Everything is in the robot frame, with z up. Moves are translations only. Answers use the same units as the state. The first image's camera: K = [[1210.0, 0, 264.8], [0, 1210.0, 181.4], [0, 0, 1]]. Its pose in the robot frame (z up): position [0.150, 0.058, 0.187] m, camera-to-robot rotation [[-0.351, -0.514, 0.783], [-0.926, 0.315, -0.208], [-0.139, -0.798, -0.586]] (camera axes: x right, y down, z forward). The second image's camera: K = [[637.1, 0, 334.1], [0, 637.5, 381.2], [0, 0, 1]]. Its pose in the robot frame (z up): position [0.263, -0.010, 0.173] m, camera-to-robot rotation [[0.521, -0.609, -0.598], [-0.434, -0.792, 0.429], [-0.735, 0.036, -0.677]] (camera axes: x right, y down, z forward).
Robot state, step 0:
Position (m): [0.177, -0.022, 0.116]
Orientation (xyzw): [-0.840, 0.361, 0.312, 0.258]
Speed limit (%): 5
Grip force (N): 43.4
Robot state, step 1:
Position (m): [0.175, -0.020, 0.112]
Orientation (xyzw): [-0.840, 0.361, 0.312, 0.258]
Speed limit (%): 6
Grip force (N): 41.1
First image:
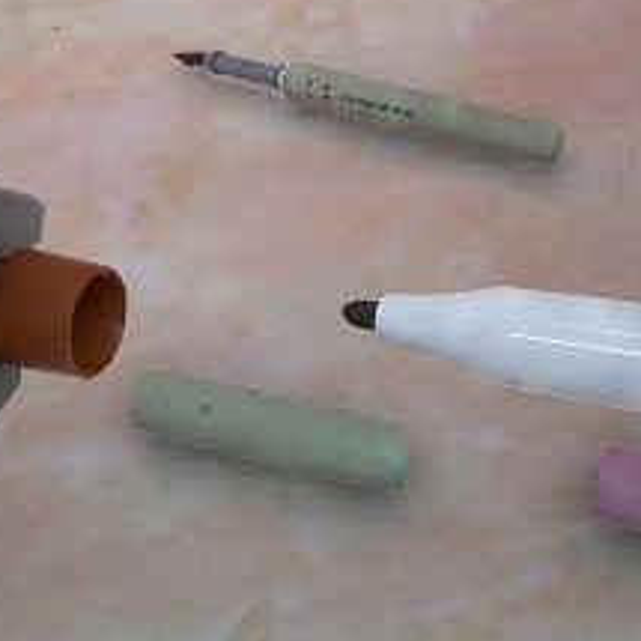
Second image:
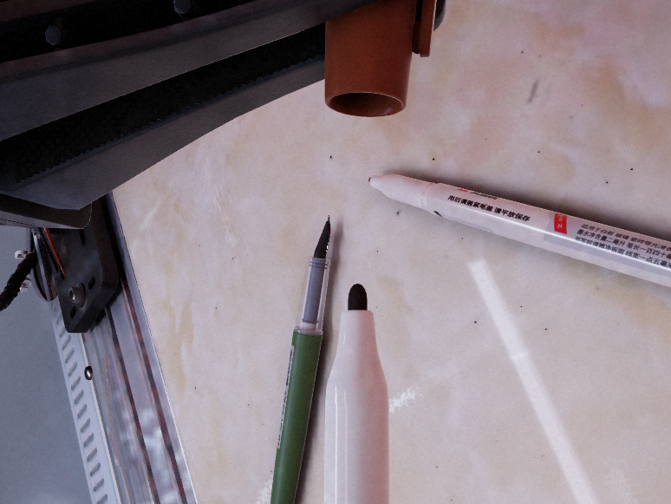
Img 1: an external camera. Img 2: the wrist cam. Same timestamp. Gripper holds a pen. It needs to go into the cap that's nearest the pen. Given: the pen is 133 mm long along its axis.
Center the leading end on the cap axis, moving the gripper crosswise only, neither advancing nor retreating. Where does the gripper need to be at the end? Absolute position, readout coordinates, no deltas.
[0.172, -0.017, 0.109]

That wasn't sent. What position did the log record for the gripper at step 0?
[0.177, -0.022, 0.116]

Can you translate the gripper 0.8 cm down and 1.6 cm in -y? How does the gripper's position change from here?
[0.000, -0.016, -0.008]

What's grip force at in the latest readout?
41.1 N
